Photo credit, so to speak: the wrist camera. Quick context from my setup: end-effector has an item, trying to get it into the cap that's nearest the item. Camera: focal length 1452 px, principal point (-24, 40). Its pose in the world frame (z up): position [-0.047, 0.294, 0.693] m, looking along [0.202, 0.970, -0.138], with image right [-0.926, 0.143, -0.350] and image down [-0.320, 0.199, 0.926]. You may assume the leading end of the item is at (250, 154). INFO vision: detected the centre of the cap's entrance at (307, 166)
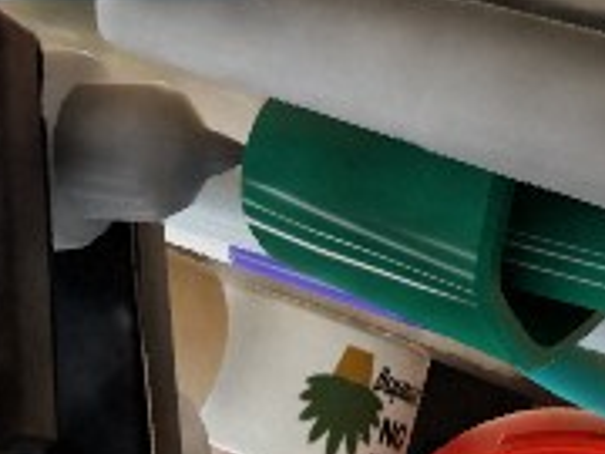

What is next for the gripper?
Tilt the item's back end 11° toward the top of the picture and 16° further from the camera, pivoting on its leading end. Then guide it straight in.

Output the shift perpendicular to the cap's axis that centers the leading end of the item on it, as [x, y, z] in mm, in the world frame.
[0.2, -0.2, 0.0]

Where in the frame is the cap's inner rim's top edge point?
(326, 77)

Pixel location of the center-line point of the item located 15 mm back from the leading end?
(89, 151)

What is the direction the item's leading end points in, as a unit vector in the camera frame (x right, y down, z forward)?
[0.82, -0.03, -0.57]

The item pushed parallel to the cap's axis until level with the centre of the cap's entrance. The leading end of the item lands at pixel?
(308, 167)

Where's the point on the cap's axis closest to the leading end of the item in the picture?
(248, 153)
